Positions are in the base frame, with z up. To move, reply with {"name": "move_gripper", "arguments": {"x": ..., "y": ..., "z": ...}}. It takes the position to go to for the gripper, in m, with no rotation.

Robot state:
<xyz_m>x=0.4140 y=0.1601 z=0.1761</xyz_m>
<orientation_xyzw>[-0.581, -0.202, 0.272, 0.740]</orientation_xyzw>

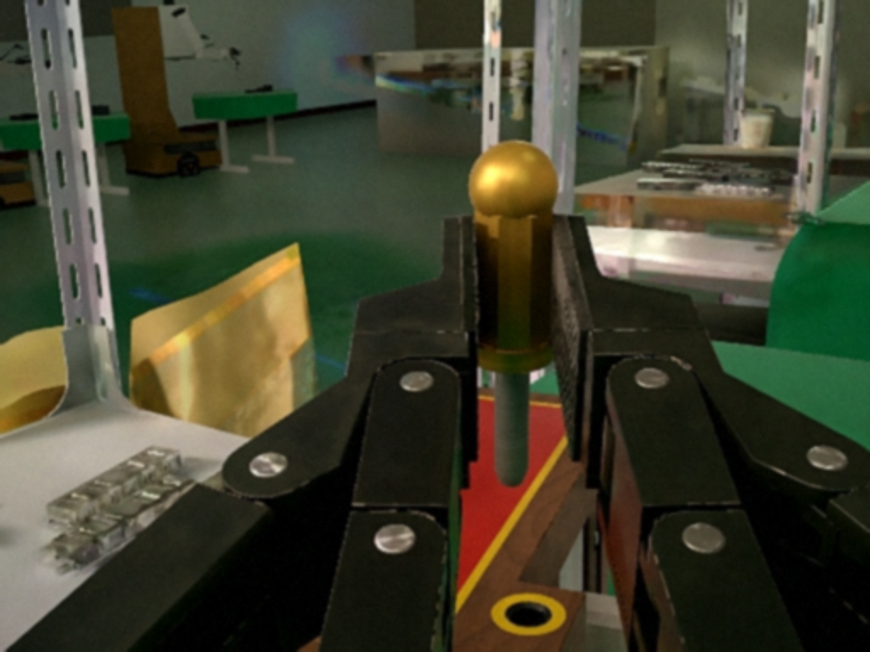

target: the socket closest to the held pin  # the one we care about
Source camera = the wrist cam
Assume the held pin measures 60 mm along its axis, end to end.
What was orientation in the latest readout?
[-0.581, -0.202, 0.272, 0.740]

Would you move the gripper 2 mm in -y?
{"name": "move_gripper", "arguments": {"x": 0.4140, "y": 0.1581, "z": 0.1761}}

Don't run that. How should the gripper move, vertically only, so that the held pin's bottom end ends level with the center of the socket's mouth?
{"name": "move_gripper", "arguments": {"x": 0.4140, "y": 0.1601, "z": 0.1535}}
